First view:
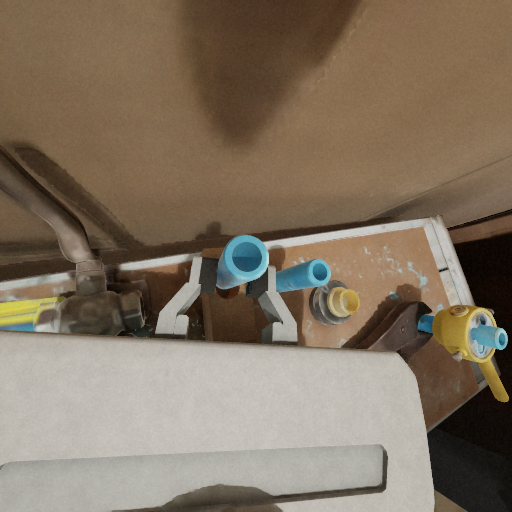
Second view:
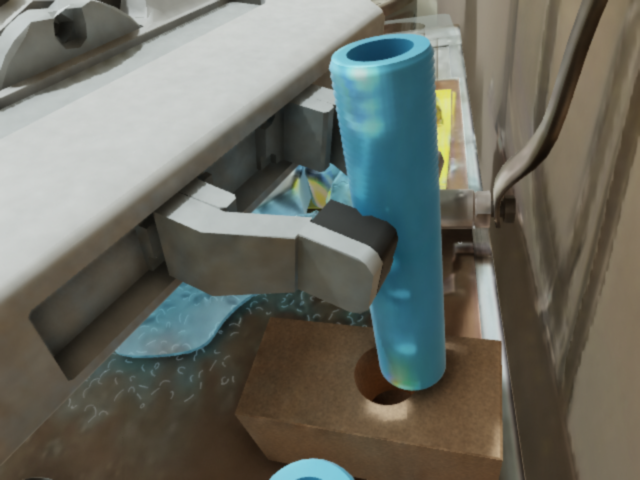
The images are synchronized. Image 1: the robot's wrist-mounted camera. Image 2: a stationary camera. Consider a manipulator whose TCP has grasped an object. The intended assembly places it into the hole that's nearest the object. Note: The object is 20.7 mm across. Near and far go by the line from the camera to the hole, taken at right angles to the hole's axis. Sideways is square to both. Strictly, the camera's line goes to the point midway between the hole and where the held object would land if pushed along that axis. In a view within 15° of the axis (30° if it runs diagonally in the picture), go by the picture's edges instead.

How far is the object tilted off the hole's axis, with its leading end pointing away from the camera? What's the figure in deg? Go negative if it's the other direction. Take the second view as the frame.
-8
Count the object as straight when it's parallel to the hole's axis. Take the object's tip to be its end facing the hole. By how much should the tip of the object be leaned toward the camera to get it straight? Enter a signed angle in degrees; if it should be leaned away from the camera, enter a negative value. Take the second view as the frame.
-8°
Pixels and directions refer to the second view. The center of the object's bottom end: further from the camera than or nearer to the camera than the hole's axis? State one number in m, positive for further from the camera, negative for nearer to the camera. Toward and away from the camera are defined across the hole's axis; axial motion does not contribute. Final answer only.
0.001
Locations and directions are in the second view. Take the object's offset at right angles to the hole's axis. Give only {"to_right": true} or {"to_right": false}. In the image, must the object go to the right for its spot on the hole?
{"to_right": false}
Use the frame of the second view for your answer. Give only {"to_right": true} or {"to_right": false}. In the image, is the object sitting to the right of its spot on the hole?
{"to_right": true}
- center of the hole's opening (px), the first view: [227, 286]
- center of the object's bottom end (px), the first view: [224, 277]
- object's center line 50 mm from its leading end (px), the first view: [232, 270]
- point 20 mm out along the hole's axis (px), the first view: [234, 284]
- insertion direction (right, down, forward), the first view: [-0.36, 0.22, 0.91]
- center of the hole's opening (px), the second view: [386, 373]
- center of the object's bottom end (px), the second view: [412, 363]
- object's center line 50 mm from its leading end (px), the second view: [399, 240]
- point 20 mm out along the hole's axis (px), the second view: [380, 340]
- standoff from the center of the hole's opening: 0.004 m
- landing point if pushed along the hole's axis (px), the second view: [412, 369]
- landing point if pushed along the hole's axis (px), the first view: [223, 277]
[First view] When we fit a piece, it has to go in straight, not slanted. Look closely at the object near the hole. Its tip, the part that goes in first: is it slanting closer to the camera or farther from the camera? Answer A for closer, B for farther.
B
